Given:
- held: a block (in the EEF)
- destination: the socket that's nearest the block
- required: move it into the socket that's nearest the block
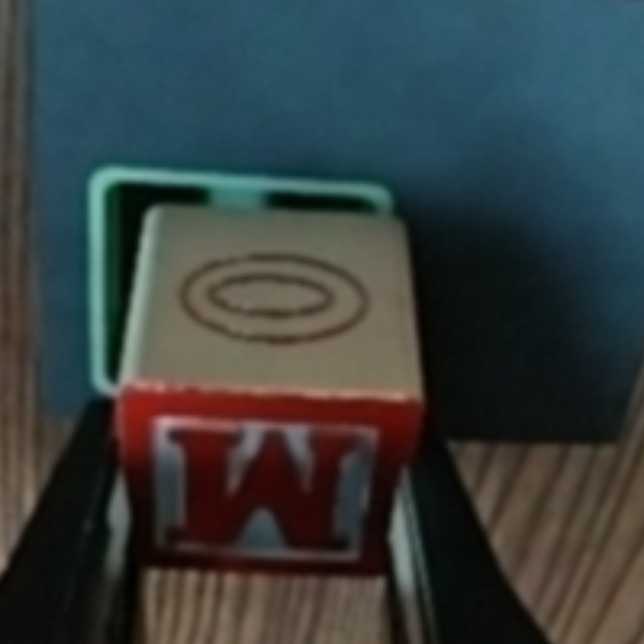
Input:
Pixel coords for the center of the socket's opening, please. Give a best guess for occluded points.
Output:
[234, 297]

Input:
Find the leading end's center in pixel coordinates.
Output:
[271, 304]

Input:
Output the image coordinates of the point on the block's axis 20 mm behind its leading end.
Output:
[267, 424]

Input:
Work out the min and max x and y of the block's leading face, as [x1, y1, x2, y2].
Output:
[146, 199, 407, 394]

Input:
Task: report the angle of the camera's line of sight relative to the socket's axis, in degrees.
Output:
37.8

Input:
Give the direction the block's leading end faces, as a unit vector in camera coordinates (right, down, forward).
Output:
[0.02, -0.54, 0.84]

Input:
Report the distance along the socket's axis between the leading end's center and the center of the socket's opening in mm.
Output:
1.2 mm

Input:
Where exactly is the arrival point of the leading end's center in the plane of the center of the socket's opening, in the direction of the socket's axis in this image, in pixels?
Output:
[271, 298]

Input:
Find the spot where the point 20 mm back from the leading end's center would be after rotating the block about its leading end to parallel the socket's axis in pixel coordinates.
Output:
[269, 416]

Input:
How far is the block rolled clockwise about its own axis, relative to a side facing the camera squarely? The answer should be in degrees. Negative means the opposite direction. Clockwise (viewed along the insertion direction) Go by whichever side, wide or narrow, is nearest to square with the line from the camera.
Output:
1.1

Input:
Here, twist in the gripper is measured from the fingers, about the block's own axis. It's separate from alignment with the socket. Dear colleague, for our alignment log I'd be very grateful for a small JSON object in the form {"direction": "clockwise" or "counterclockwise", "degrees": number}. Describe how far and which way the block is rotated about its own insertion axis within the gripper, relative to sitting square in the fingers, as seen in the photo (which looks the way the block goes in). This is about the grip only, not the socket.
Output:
{"direction": "clockwise", "degrees": 4.4}

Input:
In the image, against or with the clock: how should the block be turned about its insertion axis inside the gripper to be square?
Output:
against the clock

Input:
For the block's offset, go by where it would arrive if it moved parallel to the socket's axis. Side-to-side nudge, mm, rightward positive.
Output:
-4.6 mm

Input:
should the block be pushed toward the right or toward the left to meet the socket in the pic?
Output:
toward the left

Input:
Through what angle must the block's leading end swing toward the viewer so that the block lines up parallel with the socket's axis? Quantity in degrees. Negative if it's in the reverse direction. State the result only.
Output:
-3.7

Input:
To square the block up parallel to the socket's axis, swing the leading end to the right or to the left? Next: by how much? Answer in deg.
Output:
0.5° left
